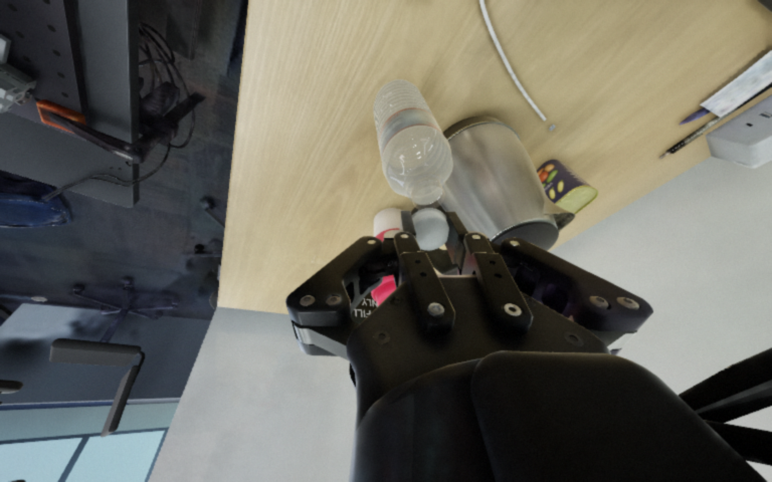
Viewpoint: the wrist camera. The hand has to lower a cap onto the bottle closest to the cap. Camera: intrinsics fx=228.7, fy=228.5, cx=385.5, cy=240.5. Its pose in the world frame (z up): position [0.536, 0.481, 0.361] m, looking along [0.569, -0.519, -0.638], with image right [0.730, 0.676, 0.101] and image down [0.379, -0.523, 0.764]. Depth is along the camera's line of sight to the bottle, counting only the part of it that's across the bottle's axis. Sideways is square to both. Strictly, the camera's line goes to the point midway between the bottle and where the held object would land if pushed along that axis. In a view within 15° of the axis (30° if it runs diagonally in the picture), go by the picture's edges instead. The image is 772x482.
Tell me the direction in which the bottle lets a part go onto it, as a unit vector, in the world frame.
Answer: [0.00, 0.00, -1.00]
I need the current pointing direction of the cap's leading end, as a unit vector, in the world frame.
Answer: [0.28, -0.15, -0.95]
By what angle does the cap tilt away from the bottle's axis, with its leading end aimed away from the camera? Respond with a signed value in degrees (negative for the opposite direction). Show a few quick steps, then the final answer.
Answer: If it were straight, the cap would be seen about 49° from end-on
It's seen about 30° from end-on
Its tail end leans 49 - 30 = 19° closer to the camera, so its leading end points farther from the camera
=> 19
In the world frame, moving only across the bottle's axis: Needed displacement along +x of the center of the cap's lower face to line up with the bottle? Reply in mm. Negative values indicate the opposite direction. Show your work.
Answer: Move right ≈ 7.1 mm, along [0.45, 0.89, 0.00]
Move farther from the camera ≈ -1.9 mm, along [0.89, -0.45, 0.00]
x: 7.1 × 0.45 + -1.9 × 0.89 = 1.5 mm
=> 1.5
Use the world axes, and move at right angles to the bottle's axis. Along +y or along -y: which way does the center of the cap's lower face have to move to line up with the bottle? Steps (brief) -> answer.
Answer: Move right ≈ 7.1 mm, along [0.45, 0.89, 0.00]
Move farther from the camera ≈ -1.9 mm, along [0.89, -0.45, 0.00]
y: 7.1 × 0.89 + -1.9 × -0.45 = 7.2 mm
=> +y
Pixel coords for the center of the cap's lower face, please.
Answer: (427, 226)
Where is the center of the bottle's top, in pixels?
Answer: (426, 193)
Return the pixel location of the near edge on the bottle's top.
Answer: (423, 181)
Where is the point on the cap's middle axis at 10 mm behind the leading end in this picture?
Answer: (429, 233)
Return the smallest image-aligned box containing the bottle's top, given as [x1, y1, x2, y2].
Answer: [411, 179, 442, 205]
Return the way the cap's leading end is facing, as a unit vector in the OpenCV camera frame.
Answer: [0.01, -0.54, 0.84]
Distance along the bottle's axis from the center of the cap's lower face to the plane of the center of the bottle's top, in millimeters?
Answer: 32.4 mm
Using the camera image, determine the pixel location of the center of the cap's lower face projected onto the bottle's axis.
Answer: (436, 221)
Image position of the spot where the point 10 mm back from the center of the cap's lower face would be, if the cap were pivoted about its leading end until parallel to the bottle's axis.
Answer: (430, 236)
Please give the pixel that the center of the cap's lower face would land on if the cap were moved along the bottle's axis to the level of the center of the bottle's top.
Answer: (418, 197)
